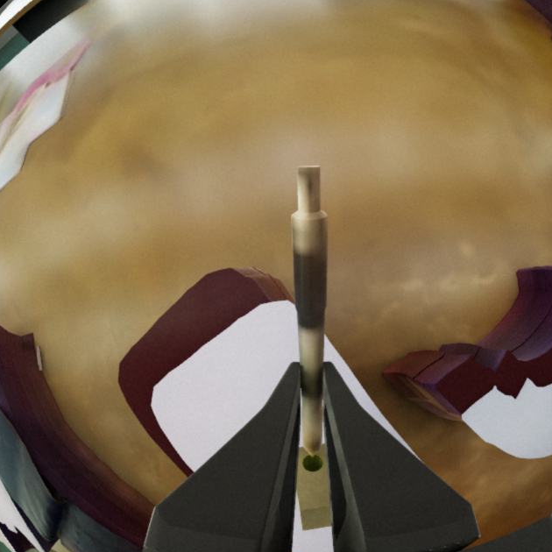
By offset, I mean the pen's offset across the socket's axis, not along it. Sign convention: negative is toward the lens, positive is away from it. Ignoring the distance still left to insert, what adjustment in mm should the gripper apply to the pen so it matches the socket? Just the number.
-3.9
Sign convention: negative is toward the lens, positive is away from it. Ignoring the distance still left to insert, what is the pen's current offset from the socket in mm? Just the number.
3.9
